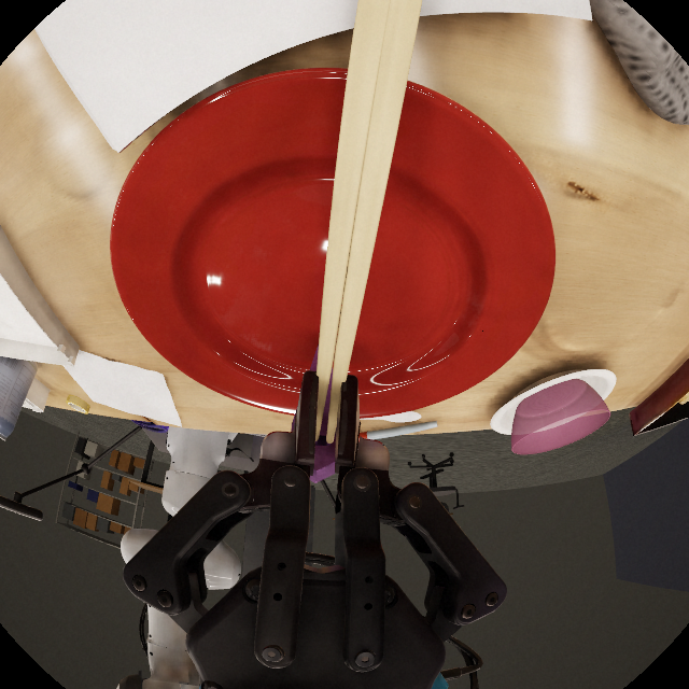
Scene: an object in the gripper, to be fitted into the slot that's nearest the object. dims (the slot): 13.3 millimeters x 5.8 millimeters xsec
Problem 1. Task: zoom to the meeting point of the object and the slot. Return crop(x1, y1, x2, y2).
crop(250, 380, 360, 490)
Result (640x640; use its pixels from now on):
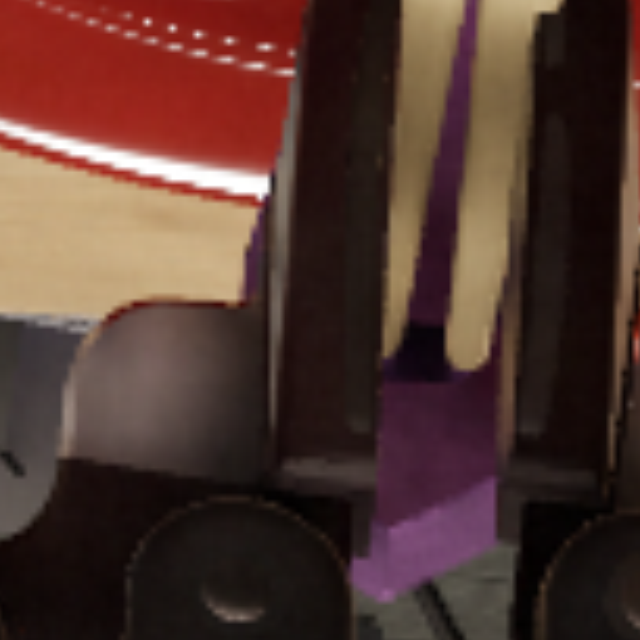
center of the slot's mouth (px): (398, 351)
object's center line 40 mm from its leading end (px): (461, 78)
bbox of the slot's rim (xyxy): [325, 319, 471, 382]
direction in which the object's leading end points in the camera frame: [-0.12, 0.72, 0.68]
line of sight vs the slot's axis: 18°
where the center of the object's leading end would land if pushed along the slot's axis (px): (421, 358)
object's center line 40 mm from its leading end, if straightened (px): (451, 162)
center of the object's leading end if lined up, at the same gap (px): (400, 336)

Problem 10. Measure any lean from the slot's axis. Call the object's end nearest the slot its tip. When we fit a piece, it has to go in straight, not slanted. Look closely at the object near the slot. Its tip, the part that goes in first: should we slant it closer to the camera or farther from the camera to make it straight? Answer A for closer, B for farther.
B

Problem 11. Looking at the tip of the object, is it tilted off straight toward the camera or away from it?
Toward

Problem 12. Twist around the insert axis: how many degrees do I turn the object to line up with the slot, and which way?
6°, counterclockwise

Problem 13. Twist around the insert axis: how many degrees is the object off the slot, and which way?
6°, clockwise

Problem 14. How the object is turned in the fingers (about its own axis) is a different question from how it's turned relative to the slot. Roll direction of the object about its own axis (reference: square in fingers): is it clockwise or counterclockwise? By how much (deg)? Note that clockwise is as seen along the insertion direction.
clockwise, 5°
